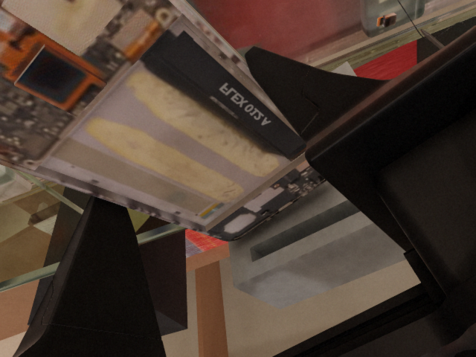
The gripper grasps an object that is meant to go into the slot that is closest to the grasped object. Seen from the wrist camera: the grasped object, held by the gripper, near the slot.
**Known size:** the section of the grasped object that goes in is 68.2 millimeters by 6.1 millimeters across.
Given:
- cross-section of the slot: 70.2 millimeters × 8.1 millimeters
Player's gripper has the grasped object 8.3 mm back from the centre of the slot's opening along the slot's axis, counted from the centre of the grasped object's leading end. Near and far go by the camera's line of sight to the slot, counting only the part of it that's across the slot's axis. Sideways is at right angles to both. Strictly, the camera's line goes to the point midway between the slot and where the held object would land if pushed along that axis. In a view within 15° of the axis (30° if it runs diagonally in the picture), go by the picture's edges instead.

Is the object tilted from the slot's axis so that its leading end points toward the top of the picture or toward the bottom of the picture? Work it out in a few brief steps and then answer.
Leading end at (284, 203)
50 mm back along its center line: (215, 164)
If it were straight, that would be at (218, 146)
The difference has a component of 15.3 px toward the bottom of the picture
At about 2.63 px/mm, that's 15.3 / 2.63 = 5.8 mm
Its tail end leans asin(5.8 / 50) = 7° that way, so its leading end points toward the top of the picture
So: up

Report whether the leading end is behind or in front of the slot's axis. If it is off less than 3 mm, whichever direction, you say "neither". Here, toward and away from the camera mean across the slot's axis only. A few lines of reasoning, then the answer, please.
Leading end at (284, 203), slot at (312, 225)
Gap along the axis ≈ 8.3 mm
Pushed straight in, it lands at (292, 211)
Its miss has a component of 24.6 px away from the viewer
Scale that way ≈ 1.7 px/mm
Offset = 24.6 / 1.7 = 14.5 mm
So: behind

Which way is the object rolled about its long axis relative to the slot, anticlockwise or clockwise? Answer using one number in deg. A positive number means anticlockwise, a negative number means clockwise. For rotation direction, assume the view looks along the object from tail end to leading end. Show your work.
Across its leading end, its midline runs from (236, 236) to (338, 166)
Matched to the slot, that would run from (235, 231) to (340, 171)
So it's rolled about 5° anticlockwise
So: 5

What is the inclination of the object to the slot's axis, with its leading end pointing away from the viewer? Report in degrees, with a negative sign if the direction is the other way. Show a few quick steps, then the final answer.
If it were straight, the object would be seen about 41° from end-on
It's seen about 36° from end-on
Its tail end leans 41 - 36 = 5° toward the viewer, so its leading end points away from the viewer
So: 5

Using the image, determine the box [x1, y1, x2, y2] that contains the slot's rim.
[249, 182, 389, 262]

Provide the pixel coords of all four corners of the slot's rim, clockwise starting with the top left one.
(249, 247), (381, 182), (389, 197), (252, 262)

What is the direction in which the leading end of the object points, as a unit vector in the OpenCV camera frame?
[0.61, 0.34, 0.72]

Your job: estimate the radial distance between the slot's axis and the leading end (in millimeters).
14.5 mm
